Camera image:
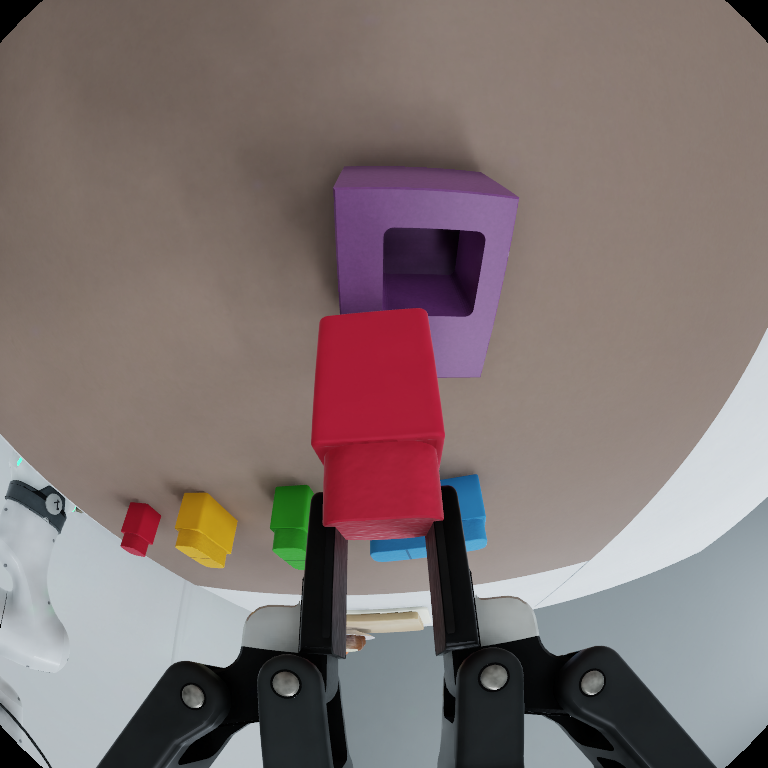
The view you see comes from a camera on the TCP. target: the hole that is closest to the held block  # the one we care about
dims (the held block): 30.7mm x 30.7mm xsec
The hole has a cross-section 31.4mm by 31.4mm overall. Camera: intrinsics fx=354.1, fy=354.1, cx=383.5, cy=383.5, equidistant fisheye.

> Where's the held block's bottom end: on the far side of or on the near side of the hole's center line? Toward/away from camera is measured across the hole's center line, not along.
Far side
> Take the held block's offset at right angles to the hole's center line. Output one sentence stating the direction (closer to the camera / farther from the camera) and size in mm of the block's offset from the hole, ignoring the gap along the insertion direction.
The block is 14 mm farther from the camera.
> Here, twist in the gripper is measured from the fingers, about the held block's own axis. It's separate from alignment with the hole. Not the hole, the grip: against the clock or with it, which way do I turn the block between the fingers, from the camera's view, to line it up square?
with
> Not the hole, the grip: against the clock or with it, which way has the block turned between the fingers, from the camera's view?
against
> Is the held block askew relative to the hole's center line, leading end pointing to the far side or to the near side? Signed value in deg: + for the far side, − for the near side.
-12
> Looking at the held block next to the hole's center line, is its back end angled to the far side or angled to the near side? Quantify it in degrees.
Far side, 12 degrees
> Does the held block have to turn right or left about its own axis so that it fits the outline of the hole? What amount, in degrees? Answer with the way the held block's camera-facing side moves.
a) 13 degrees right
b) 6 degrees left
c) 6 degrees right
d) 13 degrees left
c
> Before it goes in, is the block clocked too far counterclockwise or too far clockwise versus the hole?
counterclockwise
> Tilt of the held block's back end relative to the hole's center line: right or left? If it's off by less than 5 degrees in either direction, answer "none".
none
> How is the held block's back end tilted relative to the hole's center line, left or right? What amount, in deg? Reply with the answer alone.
Left, 1 degree
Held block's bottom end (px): (377, 346)
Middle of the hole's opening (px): (432, 275)
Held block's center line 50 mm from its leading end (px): (384, 509)
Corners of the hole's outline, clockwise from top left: (383, 227), (486, 232), (472, 317), (382, 315)
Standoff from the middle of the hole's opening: 15 mm
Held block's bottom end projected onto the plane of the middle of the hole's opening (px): (376, 319)
